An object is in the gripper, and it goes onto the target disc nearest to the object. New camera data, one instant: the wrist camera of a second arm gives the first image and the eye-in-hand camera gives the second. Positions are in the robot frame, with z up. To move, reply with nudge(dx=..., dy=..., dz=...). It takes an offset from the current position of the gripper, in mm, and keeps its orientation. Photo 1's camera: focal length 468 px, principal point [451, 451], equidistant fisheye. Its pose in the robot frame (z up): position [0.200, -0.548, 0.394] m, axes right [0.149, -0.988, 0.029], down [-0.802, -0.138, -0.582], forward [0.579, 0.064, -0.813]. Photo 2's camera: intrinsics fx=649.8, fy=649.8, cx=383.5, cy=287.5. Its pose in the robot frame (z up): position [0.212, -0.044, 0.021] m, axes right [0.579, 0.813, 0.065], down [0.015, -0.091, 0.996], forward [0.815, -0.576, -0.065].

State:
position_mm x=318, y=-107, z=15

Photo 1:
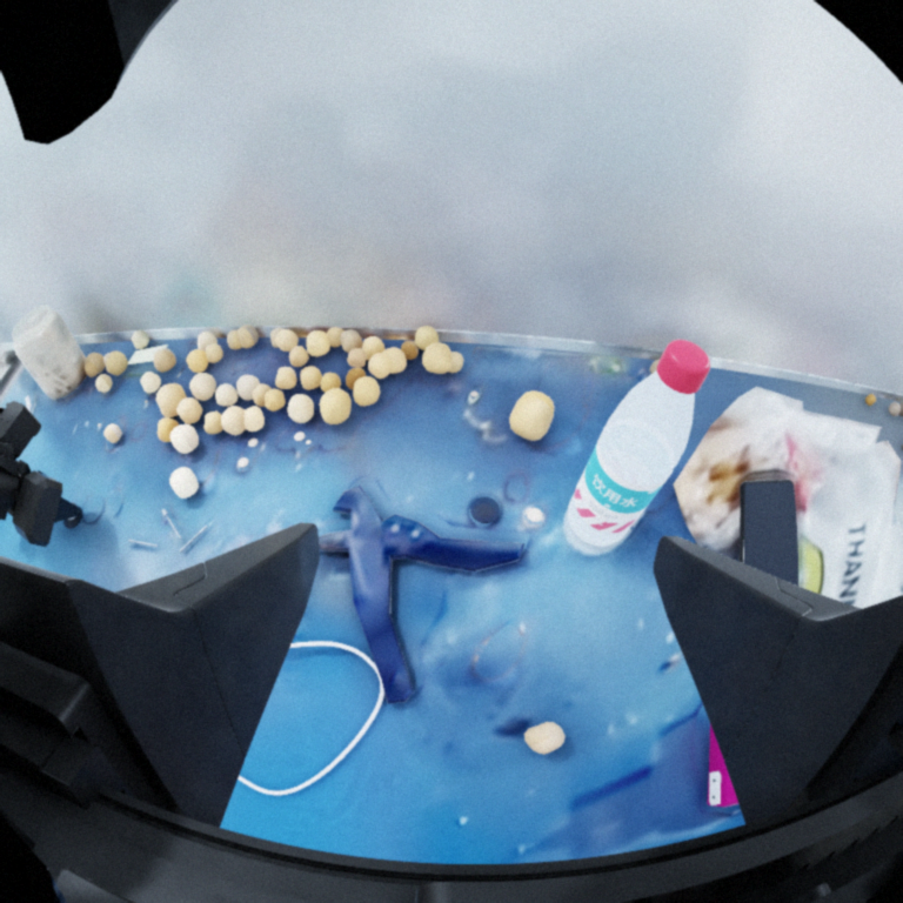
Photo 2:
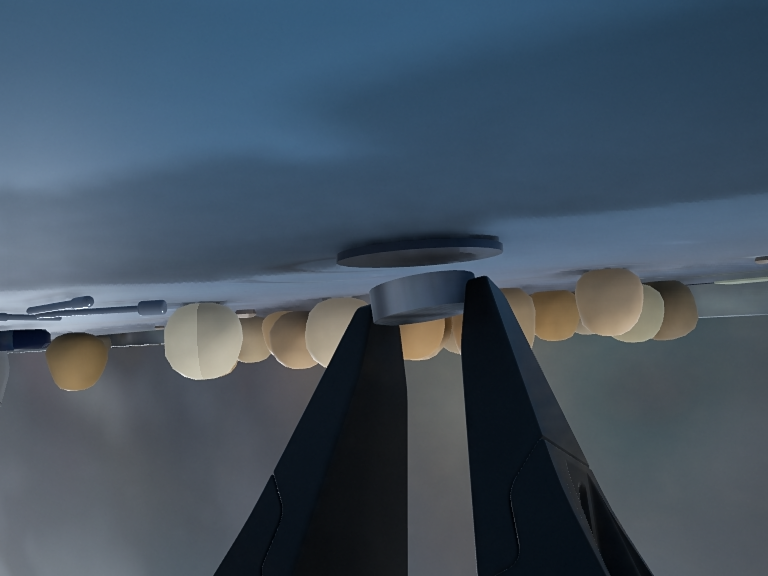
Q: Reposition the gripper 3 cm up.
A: nudge(dx=0, dy=0, dz=30)
